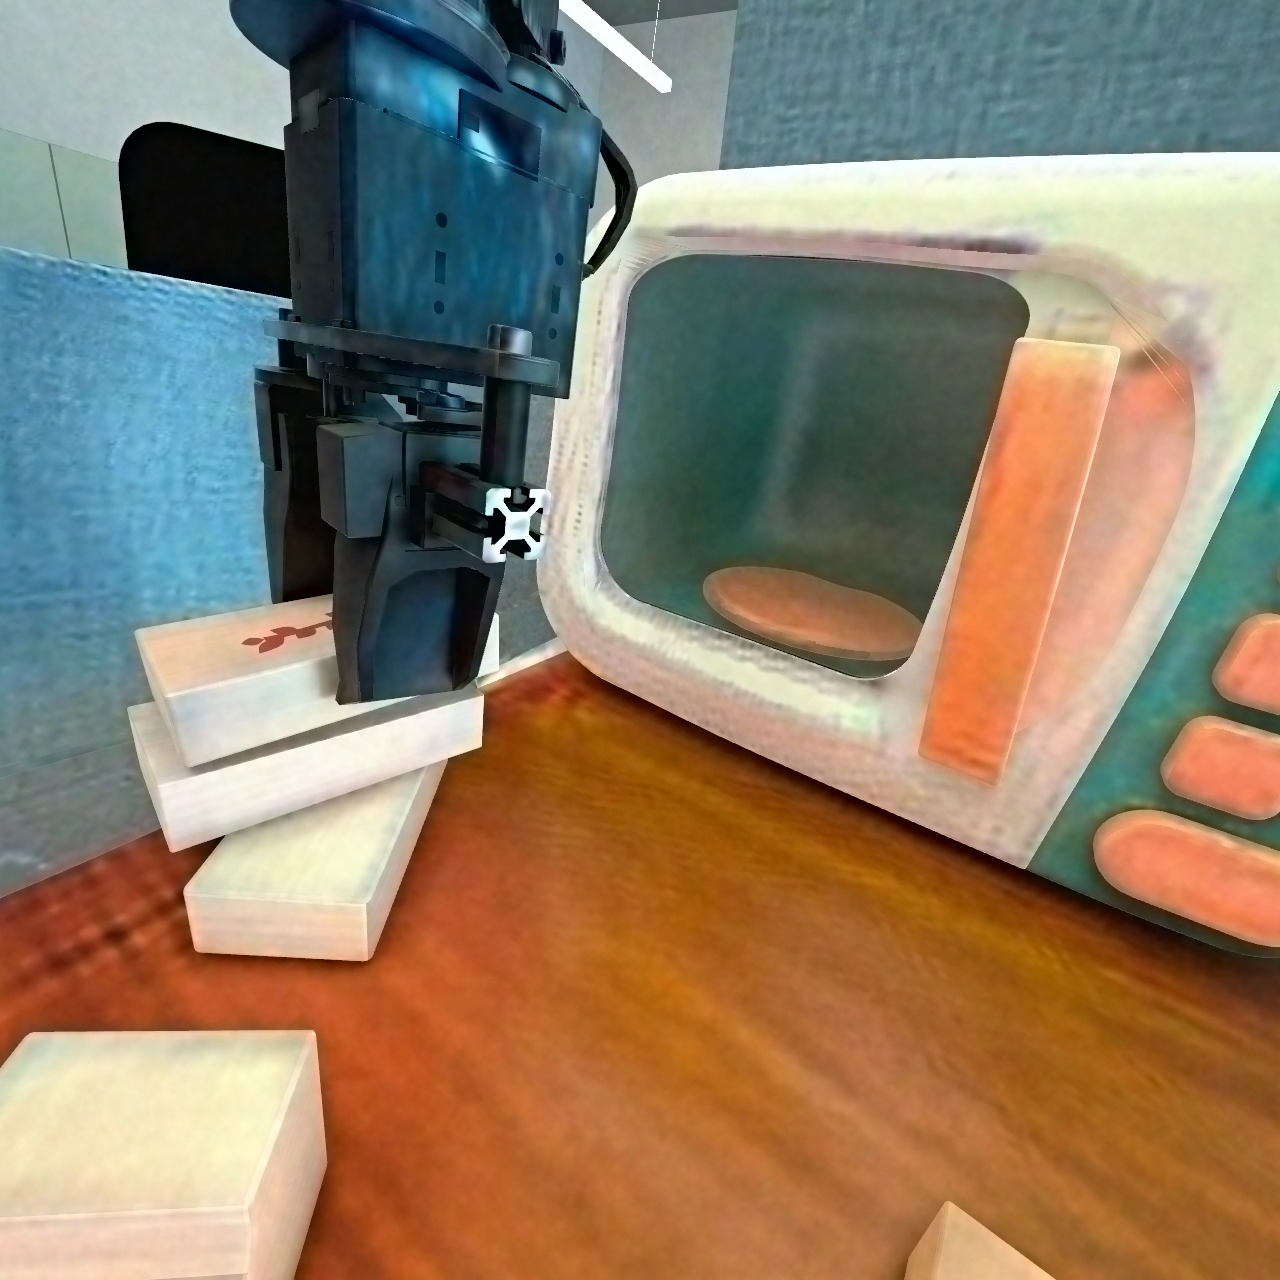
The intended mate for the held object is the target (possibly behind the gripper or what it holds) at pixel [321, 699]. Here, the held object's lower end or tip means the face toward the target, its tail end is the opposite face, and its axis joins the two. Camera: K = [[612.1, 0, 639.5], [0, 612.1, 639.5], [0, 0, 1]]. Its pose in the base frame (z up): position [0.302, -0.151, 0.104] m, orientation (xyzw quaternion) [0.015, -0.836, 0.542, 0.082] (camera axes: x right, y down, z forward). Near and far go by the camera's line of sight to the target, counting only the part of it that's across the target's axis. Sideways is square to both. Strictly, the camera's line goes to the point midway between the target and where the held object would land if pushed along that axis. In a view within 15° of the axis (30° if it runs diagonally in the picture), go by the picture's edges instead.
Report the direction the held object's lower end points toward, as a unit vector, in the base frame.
[-0.07, -0.03, -1.00]
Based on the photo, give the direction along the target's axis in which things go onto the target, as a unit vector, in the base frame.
[0.00, 0.00, -1.00]
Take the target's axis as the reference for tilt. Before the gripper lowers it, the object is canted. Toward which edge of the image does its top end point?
Left
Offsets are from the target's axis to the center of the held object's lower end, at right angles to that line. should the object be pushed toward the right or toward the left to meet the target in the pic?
toward the left
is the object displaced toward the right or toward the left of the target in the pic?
toward the right
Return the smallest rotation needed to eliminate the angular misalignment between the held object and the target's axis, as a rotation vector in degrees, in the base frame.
[2, -4, 0]
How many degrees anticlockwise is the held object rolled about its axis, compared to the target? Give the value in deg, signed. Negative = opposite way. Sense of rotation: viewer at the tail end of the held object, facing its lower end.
0
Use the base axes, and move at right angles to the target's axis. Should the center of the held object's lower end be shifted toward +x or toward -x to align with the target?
+x
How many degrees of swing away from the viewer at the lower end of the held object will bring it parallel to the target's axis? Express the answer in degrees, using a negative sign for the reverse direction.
0
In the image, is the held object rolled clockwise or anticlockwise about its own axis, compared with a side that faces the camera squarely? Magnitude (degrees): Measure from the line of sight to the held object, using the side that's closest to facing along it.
16° anticlockwise
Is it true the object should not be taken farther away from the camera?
Yes
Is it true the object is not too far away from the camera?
No
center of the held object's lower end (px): (340, 682)
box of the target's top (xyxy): [123, 644, 486, 786]
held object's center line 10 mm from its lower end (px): (334, 640)
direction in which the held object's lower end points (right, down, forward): [-0.09, 0.90, 0.43]
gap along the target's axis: 3.2 mm
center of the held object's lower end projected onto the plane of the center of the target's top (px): (340, 695)
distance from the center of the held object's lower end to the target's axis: 3.9 mm
